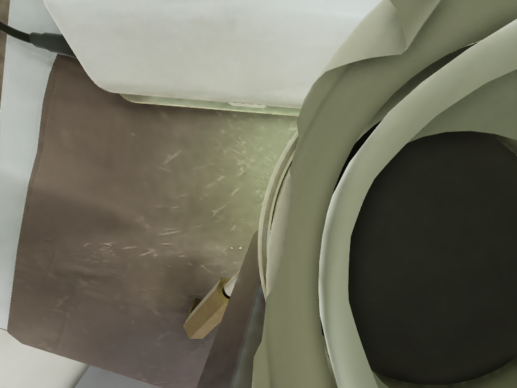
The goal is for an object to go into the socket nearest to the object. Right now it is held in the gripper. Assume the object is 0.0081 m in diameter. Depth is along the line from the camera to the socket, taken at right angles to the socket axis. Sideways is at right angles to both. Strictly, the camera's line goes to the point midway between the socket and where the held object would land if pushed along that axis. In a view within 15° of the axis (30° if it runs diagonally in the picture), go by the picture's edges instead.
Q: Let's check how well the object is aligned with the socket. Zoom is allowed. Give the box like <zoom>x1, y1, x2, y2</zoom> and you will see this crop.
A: <zoom>180, 220, 280, 320</zoom>
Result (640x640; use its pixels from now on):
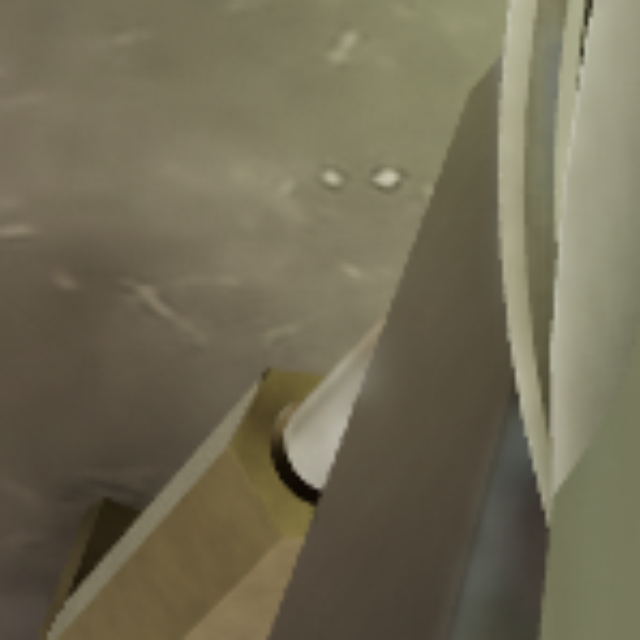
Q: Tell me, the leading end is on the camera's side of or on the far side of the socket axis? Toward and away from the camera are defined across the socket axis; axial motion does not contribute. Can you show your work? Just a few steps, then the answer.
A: Leading end at (323, 451), socket at (320, 453)
Gap along the axis ≈ 6.4 mm
Pushed straight in, it lands at (289, 486)
Its miss has a component of 45.1 px towards the camera
Scale that way ≈ 9.71 px/mm
Offset = 45.1 / 9.71 = 4.6 mm
=> Camera's side
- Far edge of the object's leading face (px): (349, 423)
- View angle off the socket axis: 38 deg
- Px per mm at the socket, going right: 11.5
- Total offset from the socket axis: 4.6 mm
